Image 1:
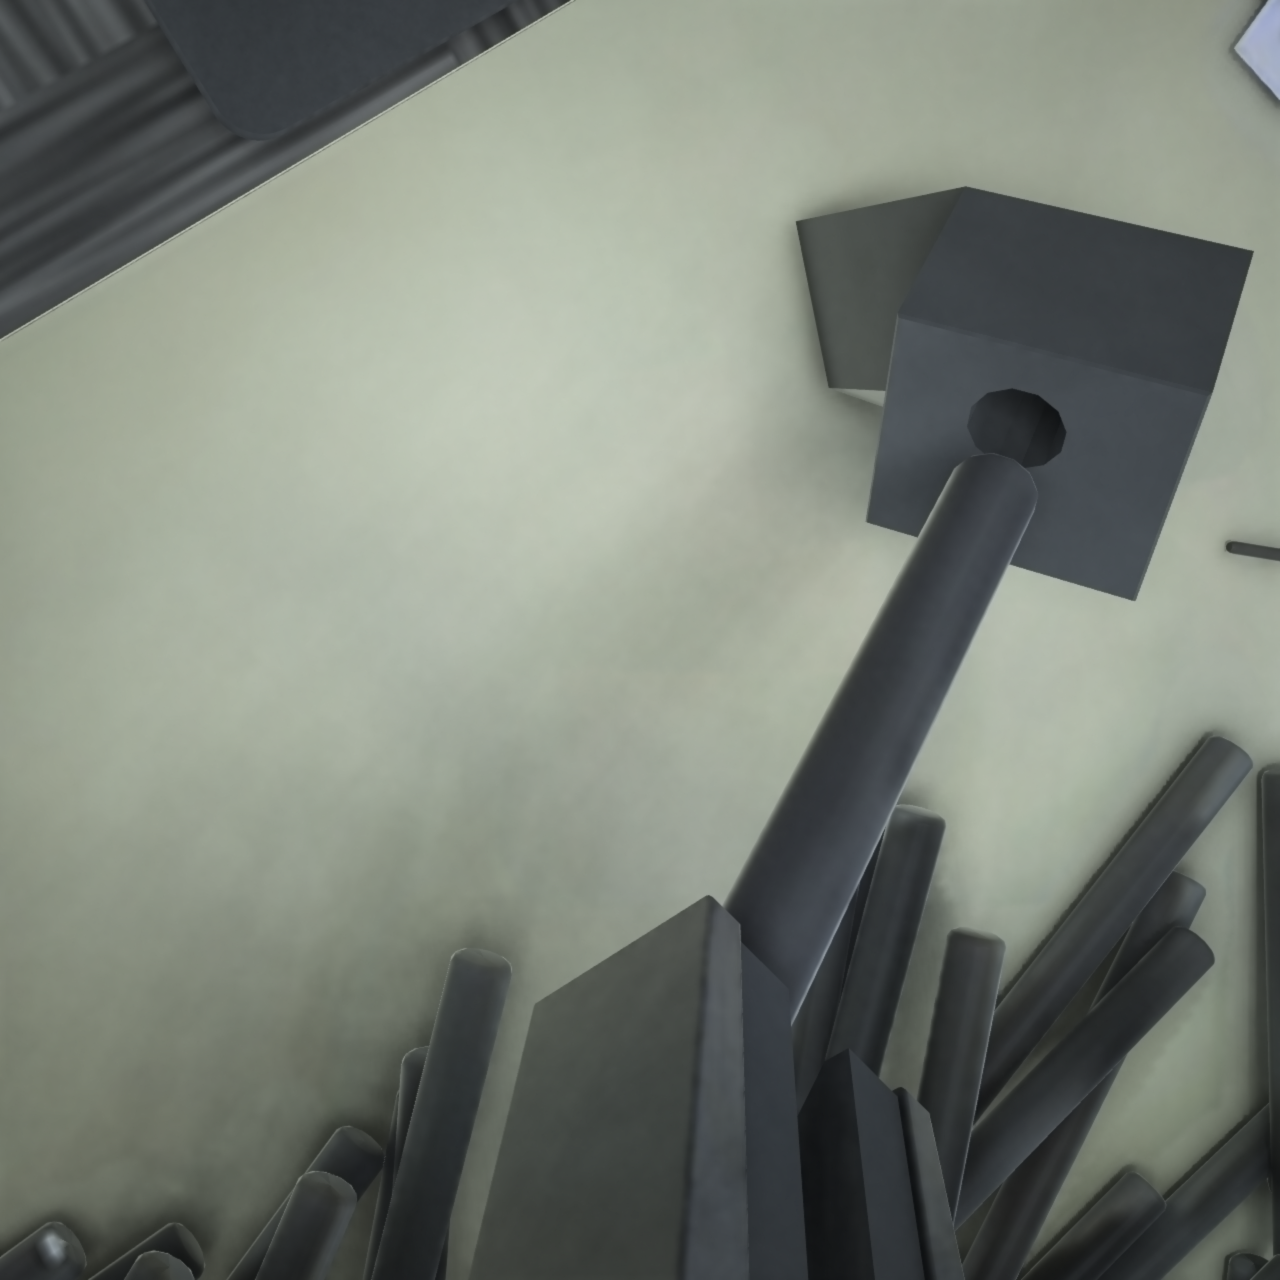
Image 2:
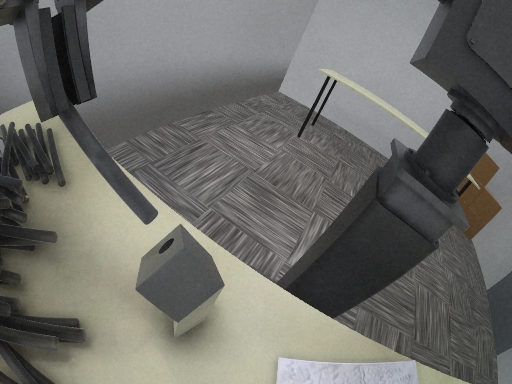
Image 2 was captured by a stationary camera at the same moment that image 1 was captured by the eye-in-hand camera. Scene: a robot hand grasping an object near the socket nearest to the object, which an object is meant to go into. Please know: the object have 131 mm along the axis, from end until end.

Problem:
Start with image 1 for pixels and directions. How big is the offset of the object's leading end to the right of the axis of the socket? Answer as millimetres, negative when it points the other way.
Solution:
+0.5

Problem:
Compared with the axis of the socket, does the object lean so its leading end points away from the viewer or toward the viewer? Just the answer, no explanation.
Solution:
Toward

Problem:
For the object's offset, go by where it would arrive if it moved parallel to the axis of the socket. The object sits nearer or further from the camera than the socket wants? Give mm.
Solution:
Nearer, 5.9 mm.

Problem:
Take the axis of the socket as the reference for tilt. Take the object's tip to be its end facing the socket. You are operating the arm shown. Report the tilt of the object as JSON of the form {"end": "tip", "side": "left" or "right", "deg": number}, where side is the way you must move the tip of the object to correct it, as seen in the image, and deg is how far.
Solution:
{"end": "tip", "side": "left", "deg": 3}

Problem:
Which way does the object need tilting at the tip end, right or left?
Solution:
Left
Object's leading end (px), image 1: (998, 481)
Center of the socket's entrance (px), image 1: (1016, 429)
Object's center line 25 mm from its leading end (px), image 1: (929, 619)
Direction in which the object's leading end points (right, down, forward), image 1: [0.46, -0.70, 0.55]
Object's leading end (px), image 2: (153, 219)
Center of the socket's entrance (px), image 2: (166, 245)
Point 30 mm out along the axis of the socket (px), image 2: (132, 209)
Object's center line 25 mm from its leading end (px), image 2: (124, 187)
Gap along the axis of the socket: 17.6 mm
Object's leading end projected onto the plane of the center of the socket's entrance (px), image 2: (173, 240)
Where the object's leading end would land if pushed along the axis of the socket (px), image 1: (1032, 398)
